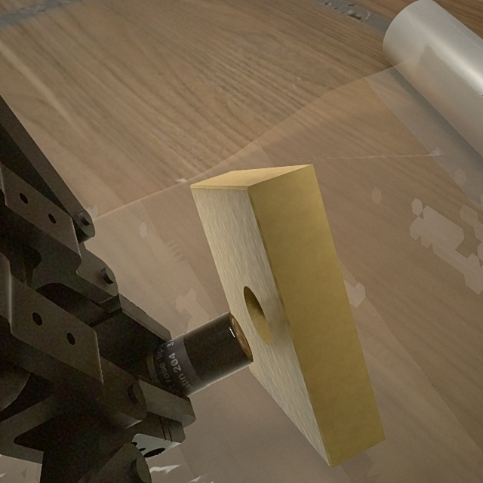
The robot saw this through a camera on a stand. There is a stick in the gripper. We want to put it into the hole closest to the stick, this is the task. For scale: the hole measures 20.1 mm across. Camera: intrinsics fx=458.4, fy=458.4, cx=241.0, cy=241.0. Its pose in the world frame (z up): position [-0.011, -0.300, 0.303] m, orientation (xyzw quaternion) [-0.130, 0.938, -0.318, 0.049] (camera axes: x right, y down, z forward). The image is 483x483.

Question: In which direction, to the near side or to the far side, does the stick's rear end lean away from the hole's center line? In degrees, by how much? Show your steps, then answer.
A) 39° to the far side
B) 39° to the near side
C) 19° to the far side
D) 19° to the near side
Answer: If it were straight, the stick would be seen about 80° from end-on
It's seen about 99° from end-on
Its rear end leans 99 - 80 = 19° to the far side, so its leading end points to the near side
=> C

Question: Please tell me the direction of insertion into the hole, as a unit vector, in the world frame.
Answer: [-0.76, -0.65, 0.00]

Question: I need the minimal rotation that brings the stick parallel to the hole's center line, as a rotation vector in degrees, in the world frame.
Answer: [12, -14, 5]

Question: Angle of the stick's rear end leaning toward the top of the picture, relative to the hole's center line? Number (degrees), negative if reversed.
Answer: -4

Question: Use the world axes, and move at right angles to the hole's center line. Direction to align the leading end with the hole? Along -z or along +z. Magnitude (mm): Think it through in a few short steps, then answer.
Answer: Move toward the bottom of the picture ≈ -4.2 mm, along [-0.59, 0.69, -0.42]
Move to the far side ≈ -3.2 mm, along [0.27, -0.32, -0.91]
z: -4.2 × -0.42 + -3.2 × -0.91 = 4.7 mm
=> +z, 4.7 mm

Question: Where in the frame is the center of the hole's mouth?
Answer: (256, 315)

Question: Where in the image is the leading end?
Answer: (242, 336)

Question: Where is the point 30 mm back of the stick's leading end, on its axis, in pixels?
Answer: (159, 377)

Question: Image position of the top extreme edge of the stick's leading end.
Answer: (229, 310)

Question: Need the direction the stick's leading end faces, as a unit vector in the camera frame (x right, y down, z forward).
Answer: [0.89, -0.46, -0.06]

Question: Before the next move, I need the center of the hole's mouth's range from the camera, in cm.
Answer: 14.8 cm

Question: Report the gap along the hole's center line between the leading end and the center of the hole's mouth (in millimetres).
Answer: 6.3 mm

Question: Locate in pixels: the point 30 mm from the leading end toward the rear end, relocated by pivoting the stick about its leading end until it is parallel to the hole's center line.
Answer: (152, 374)

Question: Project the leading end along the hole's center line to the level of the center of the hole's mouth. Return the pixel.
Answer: (259, 328)

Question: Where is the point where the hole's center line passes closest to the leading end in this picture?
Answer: (238, 323)
